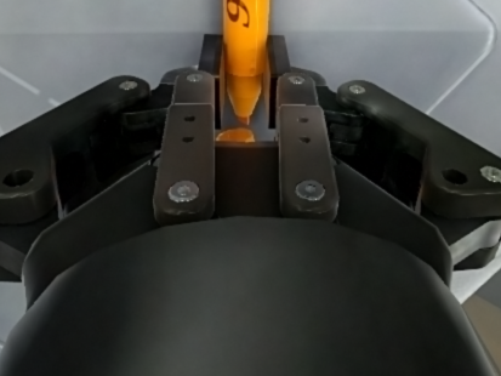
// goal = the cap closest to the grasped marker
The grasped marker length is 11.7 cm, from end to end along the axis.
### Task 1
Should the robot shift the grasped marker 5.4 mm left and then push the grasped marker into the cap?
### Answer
Not yet. Tilt the grasped marker's back end 11° left and 6° away from the camera, pivoting on its leading end. Then make that move, and push it straight in.
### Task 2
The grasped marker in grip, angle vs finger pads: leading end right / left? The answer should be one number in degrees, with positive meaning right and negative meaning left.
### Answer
0
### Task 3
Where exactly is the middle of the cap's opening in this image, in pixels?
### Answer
(234, 136)
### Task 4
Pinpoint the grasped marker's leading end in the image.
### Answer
(244, 123)
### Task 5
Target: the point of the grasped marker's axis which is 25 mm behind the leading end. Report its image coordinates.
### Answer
(246, 70)
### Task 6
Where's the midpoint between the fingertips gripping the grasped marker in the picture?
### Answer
(244, 58)
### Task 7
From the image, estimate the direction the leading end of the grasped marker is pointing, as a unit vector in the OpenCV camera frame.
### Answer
[-0.06, 0.89, 0.44]
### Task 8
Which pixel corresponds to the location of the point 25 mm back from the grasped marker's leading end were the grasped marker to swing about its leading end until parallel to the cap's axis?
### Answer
(234, 69)
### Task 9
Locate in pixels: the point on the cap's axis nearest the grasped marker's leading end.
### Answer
(232, 126)
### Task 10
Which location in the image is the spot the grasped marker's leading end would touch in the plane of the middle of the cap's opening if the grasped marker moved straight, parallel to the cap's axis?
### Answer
(246, 133)
